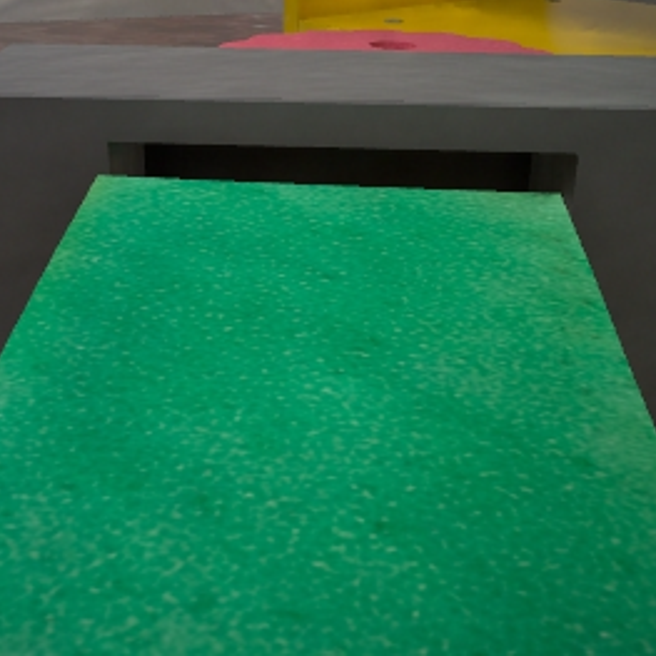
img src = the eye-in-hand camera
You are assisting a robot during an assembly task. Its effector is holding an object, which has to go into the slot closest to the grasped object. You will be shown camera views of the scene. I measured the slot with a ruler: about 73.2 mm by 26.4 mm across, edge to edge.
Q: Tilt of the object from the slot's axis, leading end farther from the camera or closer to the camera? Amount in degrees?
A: closer, 6.0°
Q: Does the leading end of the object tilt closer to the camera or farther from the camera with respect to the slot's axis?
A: closer
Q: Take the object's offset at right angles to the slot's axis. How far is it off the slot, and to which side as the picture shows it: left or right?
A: 2.4 mm to the left
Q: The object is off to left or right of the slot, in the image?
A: Left
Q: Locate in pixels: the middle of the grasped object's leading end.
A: (325, 247)
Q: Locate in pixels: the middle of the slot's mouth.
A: (339, 227)
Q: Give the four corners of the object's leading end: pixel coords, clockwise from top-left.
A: (98, 174), (560, 191), (541, 316), (107, 299)
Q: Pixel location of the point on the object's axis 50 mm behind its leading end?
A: (316, 447)
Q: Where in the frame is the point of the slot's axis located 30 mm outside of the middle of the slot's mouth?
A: (343, 301)
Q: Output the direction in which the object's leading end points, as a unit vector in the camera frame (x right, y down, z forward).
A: [0.05, -0.49, 0.87]
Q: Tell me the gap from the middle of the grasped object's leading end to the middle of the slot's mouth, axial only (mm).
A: 9.0 mm
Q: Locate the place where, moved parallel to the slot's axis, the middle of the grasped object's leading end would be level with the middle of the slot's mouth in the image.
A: (325, 227)
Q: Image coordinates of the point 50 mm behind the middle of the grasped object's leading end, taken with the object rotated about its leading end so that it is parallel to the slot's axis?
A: (327, 407)
